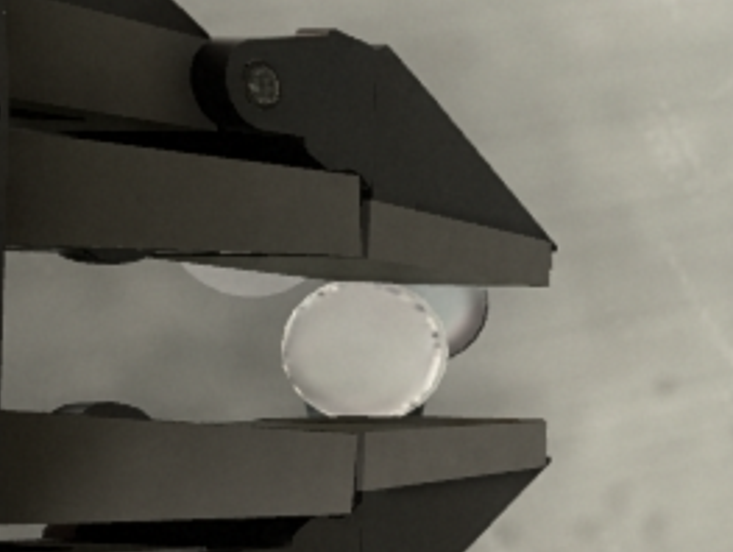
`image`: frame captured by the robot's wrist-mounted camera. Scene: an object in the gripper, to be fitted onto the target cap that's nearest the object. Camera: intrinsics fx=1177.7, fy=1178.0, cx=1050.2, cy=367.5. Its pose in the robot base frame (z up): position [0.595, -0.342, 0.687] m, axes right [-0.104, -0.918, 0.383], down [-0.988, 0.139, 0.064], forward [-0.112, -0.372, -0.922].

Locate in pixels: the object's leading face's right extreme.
[448, 348]

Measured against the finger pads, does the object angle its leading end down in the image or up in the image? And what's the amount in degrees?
Unclear from this view: probably between 8.0° up and 24.0° down. A closer look or another angle would help.

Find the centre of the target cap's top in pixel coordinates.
[418, 302]

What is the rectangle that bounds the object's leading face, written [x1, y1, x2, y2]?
[286, 278, 448, 421]

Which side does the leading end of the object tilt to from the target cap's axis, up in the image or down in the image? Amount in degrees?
Can't tell exactly from this view: somewhere between 18.0° up and 17.0° down. A closer look or another angle would help.

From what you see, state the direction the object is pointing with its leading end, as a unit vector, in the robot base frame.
[-0.03, -0.08, -1.00]

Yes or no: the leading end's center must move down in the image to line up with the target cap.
no

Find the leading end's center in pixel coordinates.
[368, 350]

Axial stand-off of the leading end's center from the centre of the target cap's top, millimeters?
Can't tell exactly when looking along the axis: roughly 18 to 40 mm. A look from the side would settle it.

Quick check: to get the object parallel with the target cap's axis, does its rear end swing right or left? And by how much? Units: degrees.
Hard to tell from this view: somewhere between 5.0° left and 27.0° right. I'd look again from closer, or from another side.

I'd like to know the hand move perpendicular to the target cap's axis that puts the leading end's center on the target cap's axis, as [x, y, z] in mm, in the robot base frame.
[5.7, -4.5, 0.0]

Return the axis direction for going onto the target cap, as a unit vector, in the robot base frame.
[0.00, 0.00, -1.00]

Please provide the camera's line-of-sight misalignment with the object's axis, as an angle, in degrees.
12.2°

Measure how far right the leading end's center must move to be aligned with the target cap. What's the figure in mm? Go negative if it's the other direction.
3.9

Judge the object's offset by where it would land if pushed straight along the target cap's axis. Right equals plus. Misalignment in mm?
-3.9 mm

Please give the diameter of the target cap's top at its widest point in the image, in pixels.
143 px

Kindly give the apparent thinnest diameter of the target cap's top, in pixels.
125 px

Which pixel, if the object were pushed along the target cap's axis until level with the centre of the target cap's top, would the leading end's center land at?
[391, 342]

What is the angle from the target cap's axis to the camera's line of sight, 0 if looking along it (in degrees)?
5.7°
